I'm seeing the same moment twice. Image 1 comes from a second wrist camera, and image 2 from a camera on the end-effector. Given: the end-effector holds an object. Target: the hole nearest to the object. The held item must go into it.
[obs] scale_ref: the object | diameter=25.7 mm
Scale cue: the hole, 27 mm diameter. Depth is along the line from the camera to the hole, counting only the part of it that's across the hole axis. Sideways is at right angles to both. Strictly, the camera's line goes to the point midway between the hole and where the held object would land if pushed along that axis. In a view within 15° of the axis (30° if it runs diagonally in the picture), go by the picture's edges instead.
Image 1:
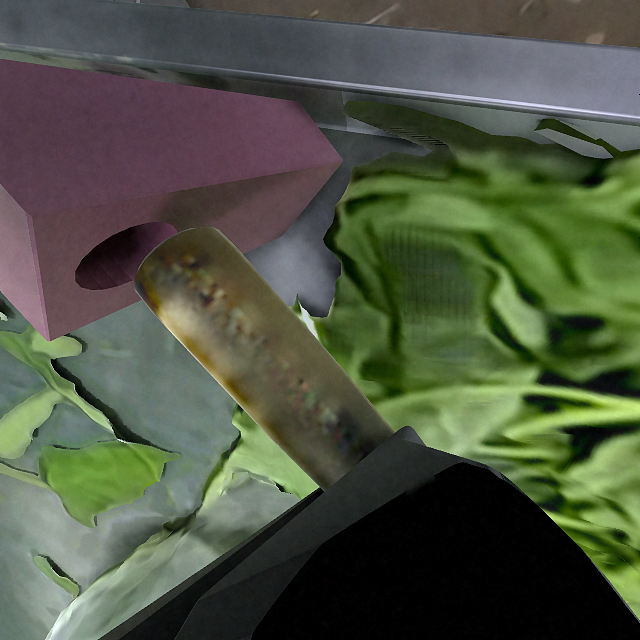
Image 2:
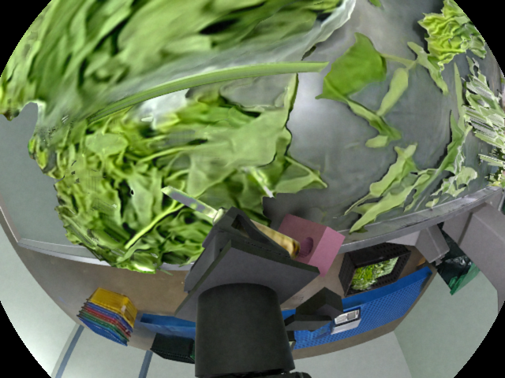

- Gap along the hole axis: 0.84 cm
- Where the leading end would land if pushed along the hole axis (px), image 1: (152, 228)
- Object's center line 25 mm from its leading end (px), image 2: (277, 244)
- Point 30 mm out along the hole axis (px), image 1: (207, 343)
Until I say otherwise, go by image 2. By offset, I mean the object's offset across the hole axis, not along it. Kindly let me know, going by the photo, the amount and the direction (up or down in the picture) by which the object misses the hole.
Down, 10.1 mm
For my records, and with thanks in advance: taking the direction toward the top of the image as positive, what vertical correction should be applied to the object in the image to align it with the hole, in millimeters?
+10.1 mm
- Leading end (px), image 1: (175, 255)
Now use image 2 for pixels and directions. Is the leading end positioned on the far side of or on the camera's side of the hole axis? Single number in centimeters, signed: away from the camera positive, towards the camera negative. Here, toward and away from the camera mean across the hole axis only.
0.45
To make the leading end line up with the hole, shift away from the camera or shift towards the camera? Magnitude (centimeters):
0.45 cm towards
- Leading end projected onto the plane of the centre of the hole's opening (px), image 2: (300, 253)
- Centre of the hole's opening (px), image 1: (132, 257)
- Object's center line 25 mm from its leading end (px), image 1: (242, 329)
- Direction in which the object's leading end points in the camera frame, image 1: [-0.65, -0.75, -0.09]
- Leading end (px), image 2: (294, 251)
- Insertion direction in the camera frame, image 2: [0.85, 0.48, 0.21]
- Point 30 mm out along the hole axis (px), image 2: (286, 238)
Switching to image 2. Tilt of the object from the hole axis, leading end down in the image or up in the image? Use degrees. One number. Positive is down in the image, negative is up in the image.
-1
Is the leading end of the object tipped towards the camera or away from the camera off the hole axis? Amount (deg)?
1° towards
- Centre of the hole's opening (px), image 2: (305, 247)
